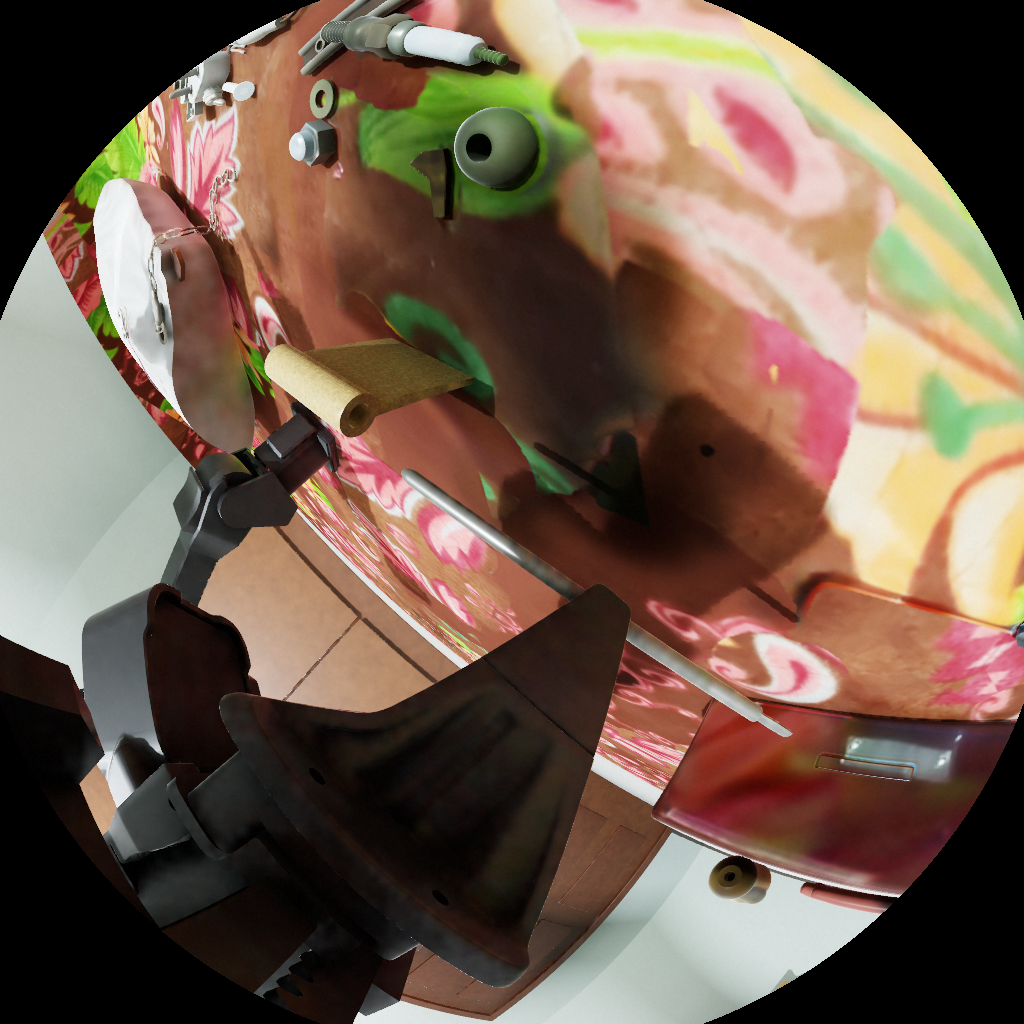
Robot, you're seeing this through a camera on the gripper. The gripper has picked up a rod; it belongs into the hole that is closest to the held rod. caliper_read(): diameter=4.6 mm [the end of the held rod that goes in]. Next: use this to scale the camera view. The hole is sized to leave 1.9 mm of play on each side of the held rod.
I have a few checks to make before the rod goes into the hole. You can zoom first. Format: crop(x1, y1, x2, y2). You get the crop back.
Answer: crop(290, 360, 460, 530)
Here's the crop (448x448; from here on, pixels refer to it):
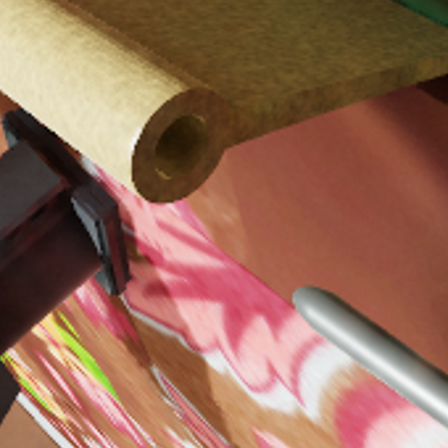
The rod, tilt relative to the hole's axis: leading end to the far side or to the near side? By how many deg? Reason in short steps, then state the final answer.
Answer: If it were straight, the rod would be seen about 58° from end-on
It's seen about 58° from end-on
Its back end leans 58 - 58 = 0°
Answer: 0°
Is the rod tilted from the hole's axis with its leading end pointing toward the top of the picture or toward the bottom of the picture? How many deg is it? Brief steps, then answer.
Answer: Leading end at (297, 292)
10 mm back along its center line: (361, 339)
If it were straight, that would be at (362, 339)
The difference has a component of 0.5 px toward the bottom of the picture
At about 9.43 px/mm, that's 0.5 / 9.43 = 0.1 mm
Its back end leans asin(0.1 / 10) = 1° that way, so its leading end points toward the top of the picture
Answer: up, 1°
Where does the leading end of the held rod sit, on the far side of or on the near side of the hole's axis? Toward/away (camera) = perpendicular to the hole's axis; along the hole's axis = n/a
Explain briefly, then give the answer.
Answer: Leading end at (297, 292), hole at (182, 147)
Gap along the axis ≈ 21.0 mm
Pushed straight in, it lands at (181, 207)
Its miss has a component of 33.9 px to the far side
Scale that way ≈ 5.4 px/mm
Offset = 33.9 / 5.4 = 6.3 mm
Answer: far side
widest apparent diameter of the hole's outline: 72 px
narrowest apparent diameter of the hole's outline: 46 px
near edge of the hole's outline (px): (162, 132)
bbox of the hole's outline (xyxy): [153, 113, 209, 179]
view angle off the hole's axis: 48°
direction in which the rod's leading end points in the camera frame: [-0.80, -0.54, 0.26]
